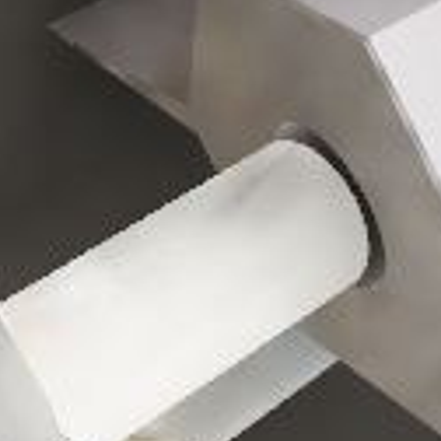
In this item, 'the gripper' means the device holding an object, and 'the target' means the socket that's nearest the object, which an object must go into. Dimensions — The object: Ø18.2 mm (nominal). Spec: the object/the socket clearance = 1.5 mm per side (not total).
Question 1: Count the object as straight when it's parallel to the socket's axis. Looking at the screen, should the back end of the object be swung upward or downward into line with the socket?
upward

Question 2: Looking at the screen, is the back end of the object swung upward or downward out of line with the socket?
downward

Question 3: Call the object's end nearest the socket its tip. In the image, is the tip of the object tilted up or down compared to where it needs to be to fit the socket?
up

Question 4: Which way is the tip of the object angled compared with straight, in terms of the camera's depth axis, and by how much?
Away from the camera, 9.5°

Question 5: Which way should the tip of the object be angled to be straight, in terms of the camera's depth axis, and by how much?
Toward the camera, 9.5°
